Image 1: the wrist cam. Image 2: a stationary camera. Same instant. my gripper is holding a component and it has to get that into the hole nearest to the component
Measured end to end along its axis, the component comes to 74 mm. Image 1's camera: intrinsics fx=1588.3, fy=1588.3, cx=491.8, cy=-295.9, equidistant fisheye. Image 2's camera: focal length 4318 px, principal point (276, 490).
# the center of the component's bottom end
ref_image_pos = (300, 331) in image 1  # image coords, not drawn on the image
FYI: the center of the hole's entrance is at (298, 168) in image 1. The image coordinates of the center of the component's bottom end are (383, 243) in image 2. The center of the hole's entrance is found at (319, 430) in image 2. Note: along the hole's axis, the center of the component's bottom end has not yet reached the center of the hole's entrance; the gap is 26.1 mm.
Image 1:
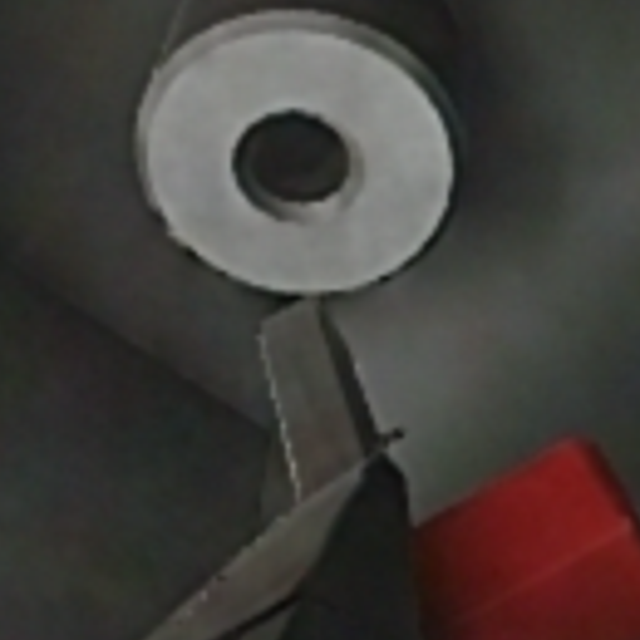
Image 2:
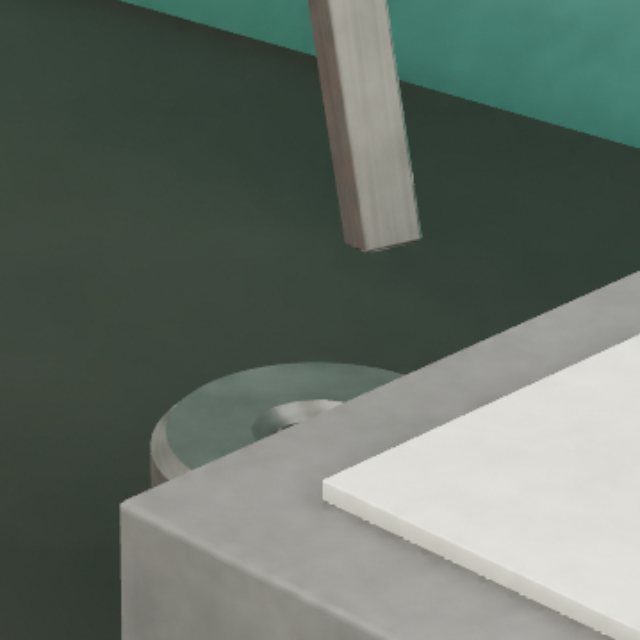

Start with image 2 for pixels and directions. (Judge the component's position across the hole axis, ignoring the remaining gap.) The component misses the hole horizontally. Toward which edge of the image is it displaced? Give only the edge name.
right
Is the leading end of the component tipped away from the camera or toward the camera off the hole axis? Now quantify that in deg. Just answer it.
13° toward
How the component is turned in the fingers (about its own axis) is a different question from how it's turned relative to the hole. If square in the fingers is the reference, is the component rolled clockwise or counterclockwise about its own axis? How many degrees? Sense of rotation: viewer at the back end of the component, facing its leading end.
14° clockwise
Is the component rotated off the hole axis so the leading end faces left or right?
Right
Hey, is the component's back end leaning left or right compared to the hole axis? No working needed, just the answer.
Left
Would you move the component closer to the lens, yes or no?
Yes
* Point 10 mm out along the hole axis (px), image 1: (291, 207)
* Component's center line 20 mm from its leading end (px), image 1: (323, 408)
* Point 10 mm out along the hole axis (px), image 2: (320, 361)
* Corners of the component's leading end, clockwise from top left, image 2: (344, 246), (401, 233), (424, 241), (365, 254)
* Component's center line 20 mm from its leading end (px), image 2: (360, 90)
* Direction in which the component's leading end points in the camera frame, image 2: [0.15, 0.96, 0.25]
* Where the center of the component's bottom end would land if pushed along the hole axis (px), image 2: (380, 426)
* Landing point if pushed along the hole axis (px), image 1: (317, 218)
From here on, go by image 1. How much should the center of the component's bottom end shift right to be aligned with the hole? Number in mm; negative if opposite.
-3.5
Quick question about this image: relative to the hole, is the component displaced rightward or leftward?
It's displaced rightward.
